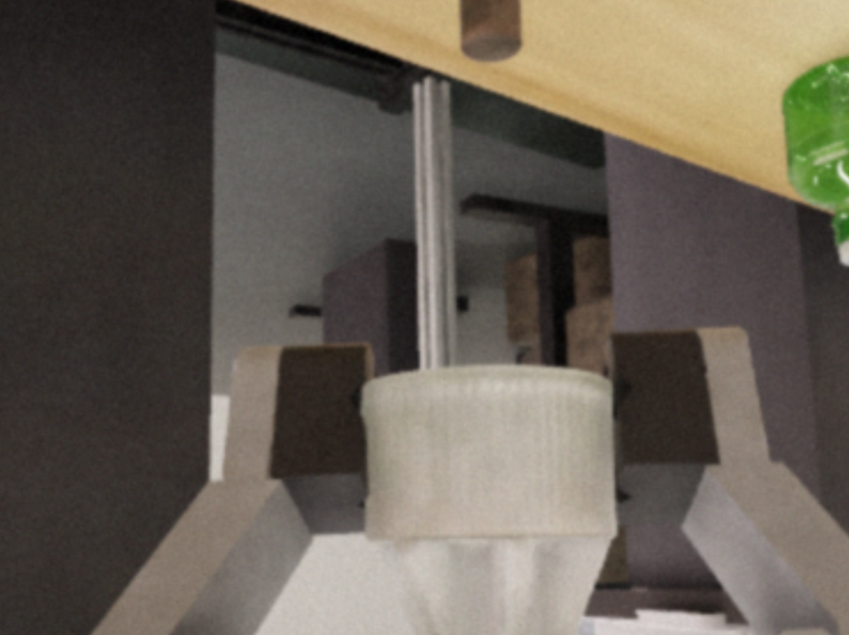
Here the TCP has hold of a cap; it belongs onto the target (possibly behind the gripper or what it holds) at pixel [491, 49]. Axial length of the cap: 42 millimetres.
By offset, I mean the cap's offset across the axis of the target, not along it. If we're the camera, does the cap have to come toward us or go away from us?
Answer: toward us
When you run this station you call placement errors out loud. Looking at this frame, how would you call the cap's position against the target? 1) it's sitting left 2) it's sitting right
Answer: 1
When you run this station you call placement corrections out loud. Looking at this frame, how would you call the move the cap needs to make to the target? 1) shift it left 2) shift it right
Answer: 2
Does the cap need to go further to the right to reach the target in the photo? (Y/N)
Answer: Y
